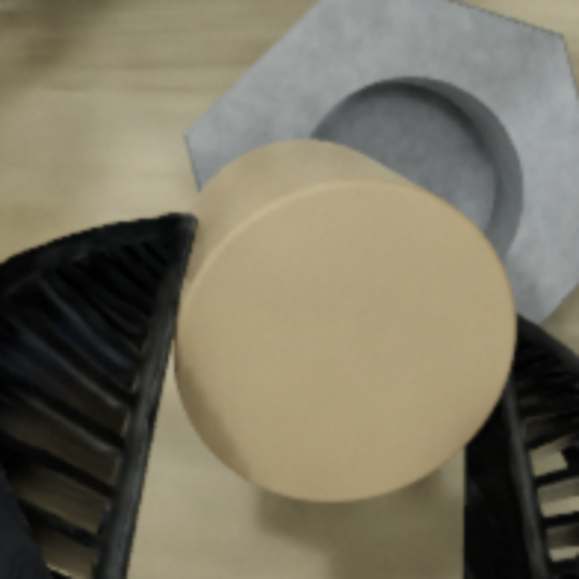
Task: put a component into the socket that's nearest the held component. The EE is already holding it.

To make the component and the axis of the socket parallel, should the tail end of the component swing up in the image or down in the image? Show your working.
Leading end at (301, 263)
50 mm back along its center line: (345, 340)
If it were straight, that would be at (324, 314)
The difference has a component of 27.1 px down in the image
At about 5.67 px/mm, that's 27.1 / 5.67 = 4.8 mm
Its tail end leans asin(4.8 / 50) = 6° that way, so its leading end points up in the image
=> up
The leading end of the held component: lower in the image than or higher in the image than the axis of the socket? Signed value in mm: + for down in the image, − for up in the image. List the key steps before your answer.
Leading end at (301, 263), socket at (412, 196)
Gap along the axis ≈ 18.5 mm
Pushed straight in, it lands at (295, 250)
Its miss has a component of 53.3 px down in the image
Scale that way ≈ 3.87 px/mm
Offset = 53.3 / 3.87 = 13.8 mm
=> 13.8
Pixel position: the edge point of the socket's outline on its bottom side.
(410, 312)
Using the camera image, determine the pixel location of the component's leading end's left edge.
(175, 266)
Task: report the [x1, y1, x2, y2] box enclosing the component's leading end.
[175, 138, 421, 377]
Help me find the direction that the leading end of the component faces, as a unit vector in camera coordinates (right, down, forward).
[-0.13, -0.11, 0.98]
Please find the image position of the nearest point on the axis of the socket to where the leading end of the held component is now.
(429, 202)
